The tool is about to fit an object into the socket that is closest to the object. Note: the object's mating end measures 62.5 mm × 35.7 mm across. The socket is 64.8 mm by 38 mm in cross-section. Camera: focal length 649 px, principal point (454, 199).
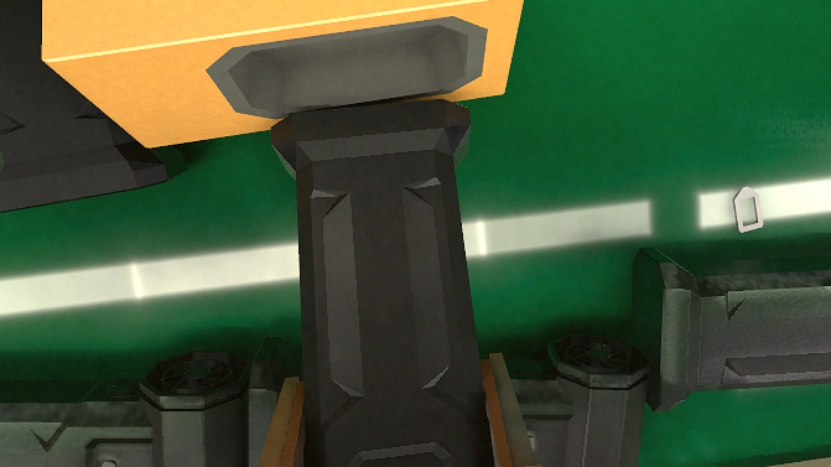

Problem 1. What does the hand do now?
Tilt the object's tail end 3 degrees right and 4 degrees away from the camera, pivoting on its leading end. Shift the object 0.003 m left and 0.033 m towards the camera. Then guide it straight in.
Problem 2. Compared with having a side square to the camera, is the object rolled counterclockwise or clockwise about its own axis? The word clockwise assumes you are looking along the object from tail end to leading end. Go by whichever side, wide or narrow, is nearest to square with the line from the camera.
counterclockwise
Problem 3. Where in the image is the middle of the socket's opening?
(355, 73)
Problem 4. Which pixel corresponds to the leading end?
(373, 131)
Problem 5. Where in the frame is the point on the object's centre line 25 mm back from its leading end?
(379, 201)
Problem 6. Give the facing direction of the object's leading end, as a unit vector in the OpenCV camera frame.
[-0.12, -0.93, 0.35]
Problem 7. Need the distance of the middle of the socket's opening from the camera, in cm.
19.0 cm
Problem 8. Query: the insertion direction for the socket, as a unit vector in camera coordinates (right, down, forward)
[-0.17, -0.94, 0.28]
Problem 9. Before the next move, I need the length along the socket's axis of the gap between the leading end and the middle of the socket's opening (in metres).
0.004
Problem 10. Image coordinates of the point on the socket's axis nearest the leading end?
(356, 85)
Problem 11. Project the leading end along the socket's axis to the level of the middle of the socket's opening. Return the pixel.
(372, 120)
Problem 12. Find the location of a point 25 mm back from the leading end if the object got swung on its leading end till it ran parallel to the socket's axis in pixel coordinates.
(384, 202)
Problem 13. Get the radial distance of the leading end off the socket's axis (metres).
0.033
